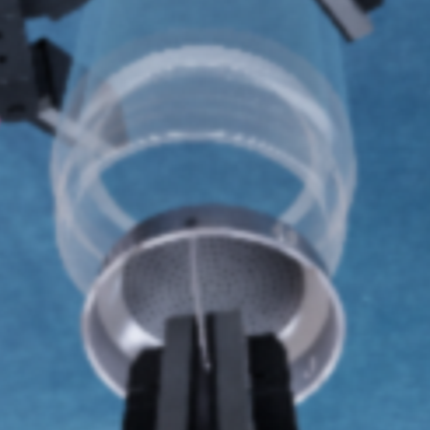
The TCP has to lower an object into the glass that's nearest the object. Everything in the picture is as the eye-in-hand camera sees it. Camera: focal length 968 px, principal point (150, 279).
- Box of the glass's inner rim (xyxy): [69, 144, 328, 332]
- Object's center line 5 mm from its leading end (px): (212, 303)
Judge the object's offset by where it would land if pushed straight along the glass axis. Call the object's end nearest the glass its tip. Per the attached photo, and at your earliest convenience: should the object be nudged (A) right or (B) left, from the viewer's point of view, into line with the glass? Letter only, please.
B
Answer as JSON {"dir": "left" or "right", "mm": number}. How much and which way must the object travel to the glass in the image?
{"dir": "left", "mm": 3.3}
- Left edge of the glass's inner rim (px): (69, 241)
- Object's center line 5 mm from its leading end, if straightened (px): (211, 305)
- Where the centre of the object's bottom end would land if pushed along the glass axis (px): (213, 247)
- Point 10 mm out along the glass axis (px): (196, 279)
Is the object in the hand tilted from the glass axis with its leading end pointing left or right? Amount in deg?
Left, 0.8°
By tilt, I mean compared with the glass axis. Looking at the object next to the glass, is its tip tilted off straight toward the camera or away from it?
Its tip is tilted off away from the camera.
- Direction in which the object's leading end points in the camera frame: [0.06, -0.63, 0.78]
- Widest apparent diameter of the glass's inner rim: 259 px
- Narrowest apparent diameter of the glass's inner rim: 188 px
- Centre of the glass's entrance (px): (198, 246)
